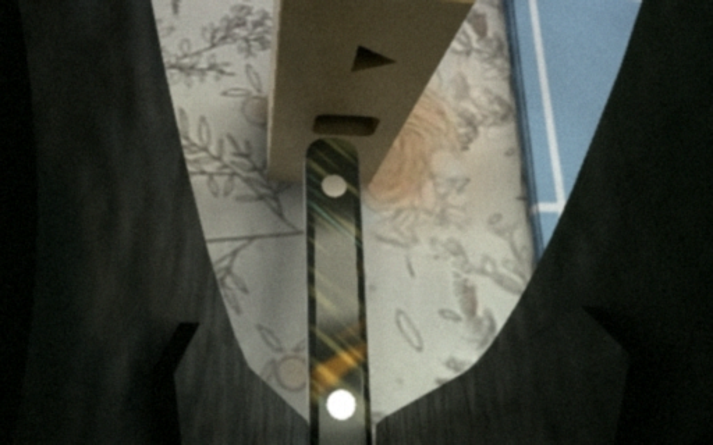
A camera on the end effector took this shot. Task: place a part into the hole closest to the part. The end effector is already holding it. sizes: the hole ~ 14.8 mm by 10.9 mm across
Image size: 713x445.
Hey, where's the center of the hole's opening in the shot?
(345, 125)
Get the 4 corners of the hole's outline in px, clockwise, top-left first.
(316, 113), (381, 117), (372, 136), (311, 134)
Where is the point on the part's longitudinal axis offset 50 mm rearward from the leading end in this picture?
(337, 360)
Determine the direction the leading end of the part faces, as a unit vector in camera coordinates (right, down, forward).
[-0.05, -0.92, 0.40]
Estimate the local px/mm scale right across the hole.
4.3
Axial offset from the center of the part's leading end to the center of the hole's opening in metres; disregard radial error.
0.0035 m
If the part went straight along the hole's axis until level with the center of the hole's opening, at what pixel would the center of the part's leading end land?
(330, 130)
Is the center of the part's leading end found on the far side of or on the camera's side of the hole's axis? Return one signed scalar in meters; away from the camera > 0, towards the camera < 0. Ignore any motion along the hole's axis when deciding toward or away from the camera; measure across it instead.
0.0026
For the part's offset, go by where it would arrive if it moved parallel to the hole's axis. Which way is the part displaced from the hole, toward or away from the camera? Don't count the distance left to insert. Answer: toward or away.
away
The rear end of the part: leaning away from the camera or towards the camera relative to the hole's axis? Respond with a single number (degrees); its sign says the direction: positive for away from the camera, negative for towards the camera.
-8.0
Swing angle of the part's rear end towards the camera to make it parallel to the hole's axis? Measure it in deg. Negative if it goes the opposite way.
-8.0
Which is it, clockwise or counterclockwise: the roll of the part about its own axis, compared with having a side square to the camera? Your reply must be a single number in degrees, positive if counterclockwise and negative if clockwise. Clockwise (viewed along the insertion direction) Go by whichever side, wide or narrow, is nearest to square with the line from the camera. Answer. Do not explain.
-7.2
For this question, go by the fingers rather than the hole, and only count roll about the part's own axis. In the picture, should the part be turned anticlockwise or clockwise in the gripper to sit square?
anticlockwise
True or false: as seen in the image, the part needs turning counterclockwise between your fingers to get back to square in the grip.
True
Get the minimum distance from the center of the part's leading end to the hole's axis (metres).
0.0045 m
